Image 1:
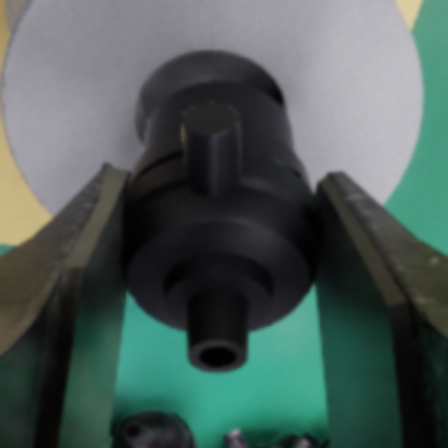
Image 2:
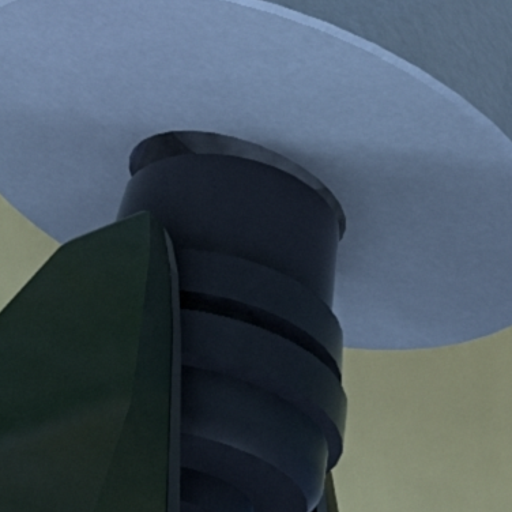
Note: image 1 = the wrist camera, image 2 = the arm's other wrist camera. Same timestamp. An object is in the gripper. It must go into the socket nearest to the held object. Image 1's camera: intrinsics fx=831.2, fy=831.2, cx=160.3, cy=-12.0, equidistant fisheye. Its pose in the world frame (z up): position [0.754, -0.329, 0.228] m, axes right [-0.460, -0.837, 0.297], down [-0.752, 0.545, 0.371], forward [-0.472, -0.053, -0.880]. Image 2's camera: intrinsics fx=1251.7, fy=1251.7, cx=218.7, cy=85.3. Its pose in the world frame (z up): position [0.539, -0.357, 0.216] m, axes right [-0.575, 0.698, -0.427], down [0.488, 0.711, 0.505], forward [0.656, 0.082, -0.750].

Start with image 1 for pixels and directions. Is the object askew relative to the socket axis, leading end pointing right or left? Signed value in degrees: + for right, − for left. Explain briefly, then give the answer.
Leading end at (219, 139)
50 mm back along its center line: (217, 355)
If it were straight, that would be at (214, 318)
The difference has a component of 4.7 px right
At about 6.88 px/mm, that's 4.7 / 6.88 = 0.7 mm
Its tail end leans asin(0.7 / 50) = 1° that way, so its leading end points left
Answer: -1
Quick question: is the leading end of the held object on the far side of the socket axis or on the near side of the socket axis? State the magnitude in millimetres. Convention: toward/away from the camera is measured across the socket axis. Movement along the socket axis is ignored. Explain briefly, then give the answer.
Image 1: leading end at (219, 139), socket at (210, 119)
Image 2: leading end at (229, 220), socket at (235, 197)
Let g be the gap along the axis, d the offset away from image 1's camera, and s the offset to the right in image 1
s ≈ 1.8 mm
In image 1 it looks 3.9 mm out along the axis: 0.49 g + 0.87 d - 0.01 s = 3.9
In image 2 it looks 3.1 mm out along the axis: 0.88 g - 0.29 d - 0.36 s = 3.1
Solving: g = 4.8 mm, d = 1.8 mm
Answer: far side, 1.8 mm
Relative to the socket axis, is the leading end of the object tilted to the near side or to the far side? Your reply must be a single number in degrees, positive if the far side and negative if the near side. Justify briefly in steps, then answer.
Leading end at (219, 139)
50 mm back along its center line: (217, 355)
If it were straight, that would be at (214, 318)
The difference has a component of 40.2 px to the far side
At about 4.77 px/mm, that's 40.2 / 4.77 = 8.4 mm
Its tail end leans asin(8.4 / 50) = 10° that way, so its leading end points to the near side
Answer: -10
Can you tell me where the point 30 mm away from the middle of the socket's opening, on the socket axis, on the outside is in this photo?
(207, 208)
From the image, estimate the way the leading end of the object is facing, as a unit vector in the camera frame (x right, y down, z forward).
[0.06, -0.50, 0.86]
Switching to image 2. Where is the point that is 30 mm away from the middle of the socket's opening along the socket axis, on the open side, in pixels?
(160, 406)
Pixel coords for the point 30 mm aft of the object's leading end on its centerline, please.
(186, 438)
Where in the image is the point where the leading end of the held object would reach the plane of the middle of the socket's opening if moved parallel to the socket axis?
(240, 190)
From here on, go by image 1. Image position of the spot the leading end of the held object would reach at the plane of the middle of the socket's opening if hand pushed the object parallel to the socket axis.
(219, 127)
